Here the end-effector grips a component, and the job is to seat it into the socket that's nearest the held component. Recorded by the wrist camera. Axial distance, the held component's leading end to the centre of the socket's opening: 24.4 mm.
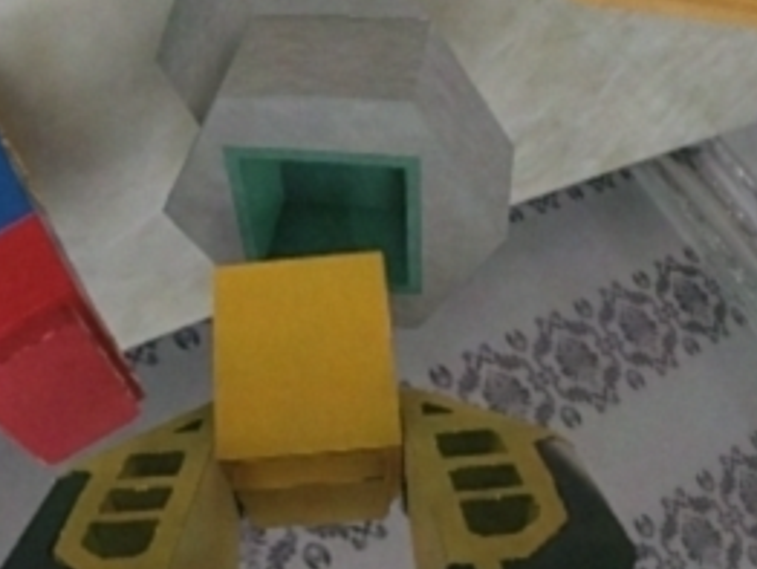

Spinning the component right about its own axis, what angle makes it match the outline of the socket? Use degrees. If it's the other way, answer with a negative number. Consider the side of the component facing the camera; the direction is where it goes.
-2
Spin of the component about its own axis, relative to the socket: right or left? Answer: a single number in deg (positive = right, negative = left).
+2
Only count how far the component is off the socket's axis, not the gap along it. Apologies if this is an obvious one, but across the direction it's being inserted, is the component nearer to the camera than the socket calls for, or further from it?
nearer
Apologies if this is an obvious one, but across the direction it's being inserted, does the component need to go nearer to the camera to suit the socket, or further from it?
further
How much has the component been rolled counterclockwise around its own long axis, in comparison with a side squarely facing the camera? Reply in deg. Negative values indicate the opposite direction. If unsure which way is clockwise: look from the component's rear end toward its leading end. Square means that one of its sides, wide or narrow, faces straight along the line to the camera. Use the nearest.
+3
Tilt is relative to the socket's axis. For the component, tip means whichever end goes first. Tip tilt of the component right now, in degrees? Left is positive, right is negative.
+17°
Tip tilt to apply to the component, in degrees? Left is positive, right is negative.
-17°
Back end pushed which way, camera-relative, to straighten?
Toward the camera.
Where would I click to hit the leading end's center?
[304, 300]
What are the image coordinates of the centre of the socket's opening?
[327, 223]
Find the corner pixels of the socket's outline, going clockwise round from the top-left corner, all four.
[237, 157], [405, 167], [409, 285], [260, 272]
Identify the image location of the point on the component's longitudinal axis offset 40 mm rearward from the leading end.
[316, 490]
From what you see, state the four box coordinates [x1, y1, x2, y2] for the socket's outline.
[237, 157, 409, 285]
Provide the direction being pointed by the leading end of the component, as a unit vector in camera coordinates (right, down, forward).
[-0.06, -0.91, 0.42]
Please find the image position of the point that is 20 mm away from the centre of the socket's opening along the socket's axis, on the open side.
[308, 290]
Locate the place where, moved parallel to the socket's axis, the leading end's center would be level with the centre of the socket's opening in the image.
[327, 217]
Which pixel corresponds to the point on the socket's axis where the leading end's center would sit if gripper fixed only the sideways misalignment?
[303, 306]
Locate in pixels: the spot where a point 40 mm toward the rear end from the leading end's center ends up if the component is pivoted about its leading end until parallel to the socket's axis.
[256, 469]
